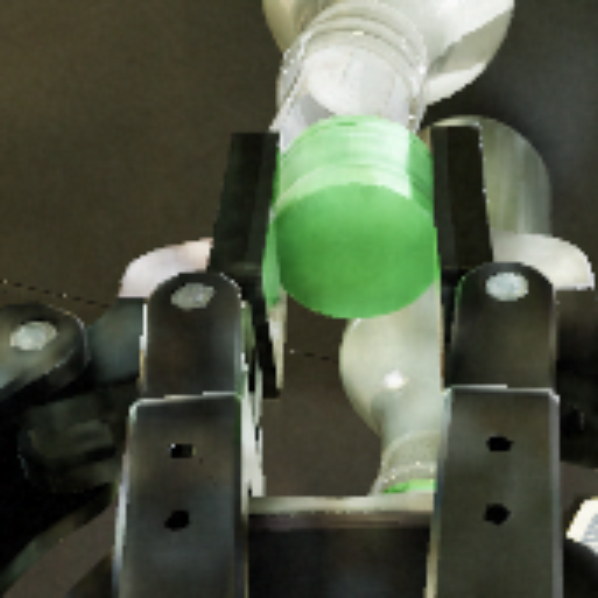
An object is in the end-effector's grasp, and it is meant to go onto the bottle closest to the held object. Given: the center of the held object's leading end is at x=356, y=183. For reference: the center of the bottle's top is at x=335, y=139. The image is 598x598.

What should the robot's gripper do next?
Tilt the object's rear end 9° left and 6° toward the camera, pivoting on its leading end. Shift the object 5.0 mm left and 4.3 mm toward the camera. Then slide it straight on.
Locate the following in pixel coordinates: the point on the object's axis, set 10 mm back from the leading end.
x=356, y=223
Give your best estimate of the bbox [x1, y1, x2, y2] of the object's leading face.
[273, 113, 439, 247]
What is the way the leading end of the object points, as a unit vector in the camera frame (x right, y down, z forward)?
[0.01, -0.60, 0.80]
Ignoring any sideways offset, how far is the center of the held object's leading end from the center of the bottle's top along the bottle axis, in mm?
3.6 mm
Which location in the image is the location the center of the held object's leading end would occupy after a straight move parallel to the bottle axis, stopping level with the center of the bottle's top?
x=359, y=172
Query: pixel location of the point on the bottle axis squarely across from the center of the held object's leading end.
x=332, y=149
